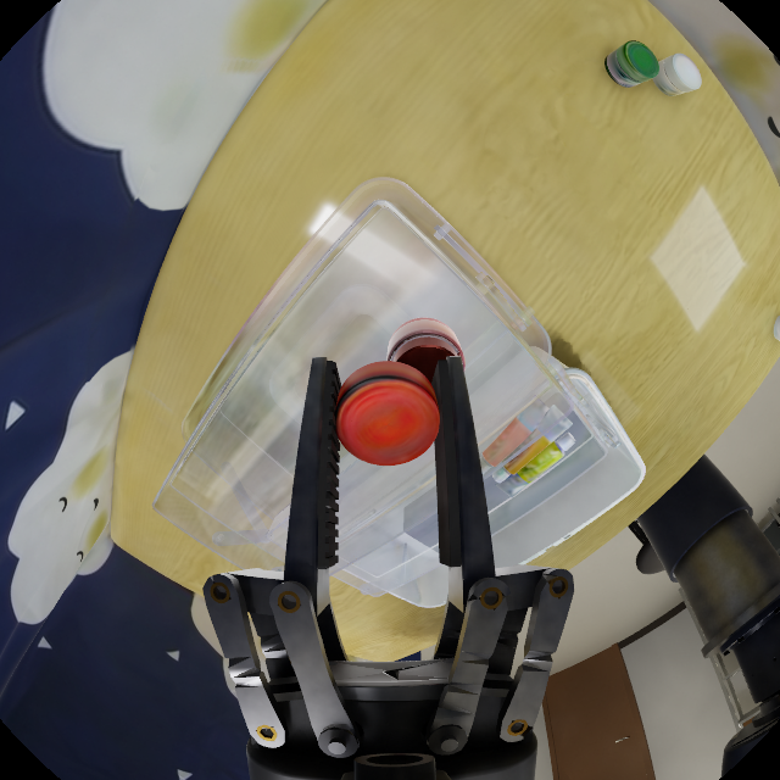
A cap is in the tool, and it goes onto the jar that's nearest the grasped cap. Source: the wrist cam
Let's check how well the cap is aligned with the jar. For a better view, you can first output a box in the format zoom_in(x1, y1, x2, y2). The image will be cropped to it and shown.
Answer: zoom_in(250, 270, 510, 530)
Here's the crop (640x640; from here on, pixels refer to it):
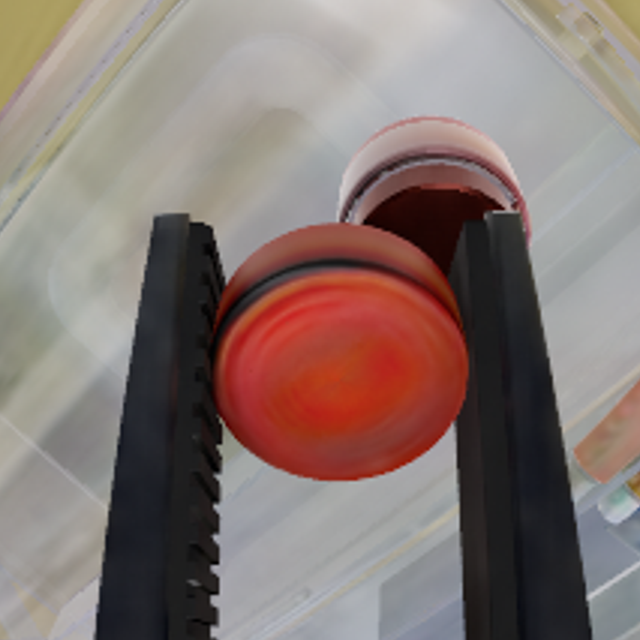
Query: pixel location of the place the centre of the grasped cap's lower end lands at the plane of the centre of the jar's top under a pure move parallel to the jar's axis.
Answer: (343, 276)
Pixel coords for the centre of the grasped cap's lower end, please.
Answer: (338, 335)
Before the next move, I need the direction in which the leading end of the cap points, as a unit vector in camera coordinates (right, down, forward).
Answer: [-0.02, -0.45, 0.89]
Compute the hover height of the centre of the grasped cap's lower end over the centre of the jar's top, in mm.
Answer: 18.5 mm
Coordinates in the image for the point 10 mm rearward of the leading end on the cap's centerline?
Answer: (338, 374)
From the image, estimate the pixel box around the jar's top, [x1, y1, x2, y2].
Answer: [348, 182, 526, 344]
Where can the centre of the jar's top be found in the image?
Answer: (438, 267)
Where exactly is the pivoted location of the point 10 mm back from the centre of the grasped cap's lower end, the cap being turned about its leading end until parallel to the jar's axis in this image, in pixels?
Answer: (334, 374)
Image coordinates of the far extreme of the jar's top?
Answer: (437, 345)
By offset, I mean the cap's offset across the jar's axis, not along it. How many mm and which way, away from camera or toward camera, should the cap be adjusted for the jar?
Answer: 1.2 mm toward the camera.
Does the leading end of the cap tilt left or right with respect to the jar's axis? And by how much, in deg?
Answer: left, 3°
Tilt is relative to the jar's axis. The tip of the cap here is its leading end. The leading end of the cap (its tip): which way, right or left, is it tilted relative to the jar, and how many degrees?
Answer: Left, 3°
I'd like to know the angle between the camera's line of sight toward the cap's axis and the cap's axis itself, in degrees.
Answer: 30°
